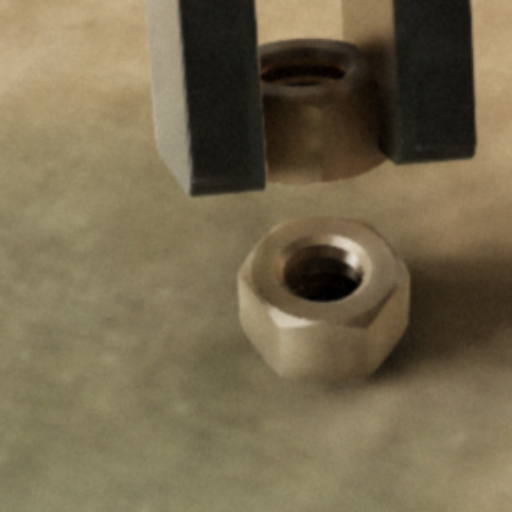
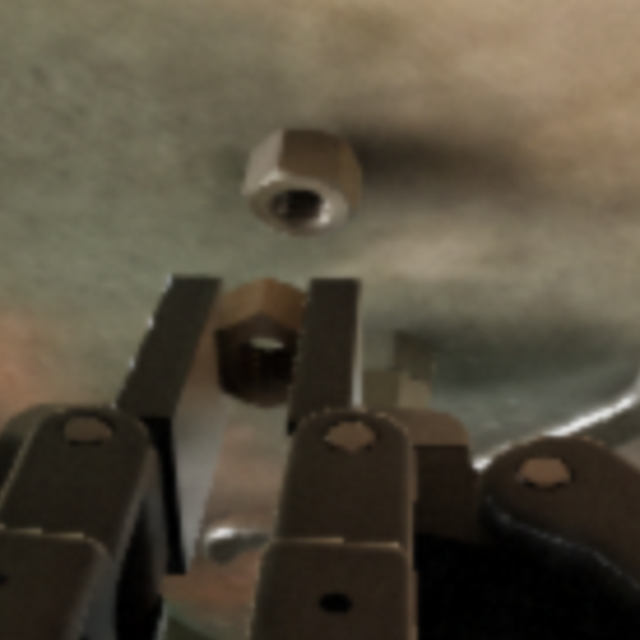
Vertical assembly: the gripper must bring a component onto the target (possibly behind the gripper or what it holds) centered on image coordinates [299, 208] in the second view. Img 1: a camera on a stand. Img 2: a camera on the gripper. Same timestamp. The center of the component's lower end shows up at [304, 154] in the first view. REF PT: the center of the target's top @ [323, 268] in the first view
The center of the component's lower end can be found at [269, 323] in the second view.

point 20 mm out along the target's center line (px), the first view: [322, 122]
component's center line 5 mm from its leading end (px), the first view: [303, 104]
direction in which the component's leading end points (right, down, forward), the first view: [0.13, 0.90, 0.41]
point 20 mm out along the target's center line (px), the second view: [281, 331]
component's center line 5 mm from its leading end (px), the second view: [265, 347]
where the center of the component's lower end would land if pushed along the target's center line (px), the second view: [287, 214]
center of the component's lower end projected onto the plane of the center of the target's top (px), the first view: [306, 283]
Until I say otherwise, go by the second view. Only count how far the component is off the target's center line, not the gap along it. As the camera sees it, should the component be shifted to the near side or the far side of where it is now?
the near side
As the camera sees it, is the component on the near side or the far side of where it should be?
the far side
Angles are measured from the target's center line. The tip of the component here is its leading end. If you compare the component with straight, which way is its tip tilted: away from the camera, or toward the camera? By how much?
Away from the camera, 21 degrees
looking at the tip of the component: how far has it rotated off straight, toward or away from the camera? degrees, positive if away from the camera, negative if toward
+21°
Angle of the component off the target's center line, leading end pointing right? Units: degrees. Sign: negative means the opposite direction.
0
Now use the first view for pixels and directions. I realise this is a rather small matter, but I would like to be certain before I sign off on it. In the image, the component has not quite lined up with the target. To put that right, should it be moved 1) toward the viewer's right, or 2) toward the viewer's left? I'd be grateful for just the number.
1
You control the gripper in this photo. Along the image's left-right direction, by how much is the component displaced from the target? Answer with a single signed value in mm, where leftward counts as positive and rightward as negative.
+2 mm
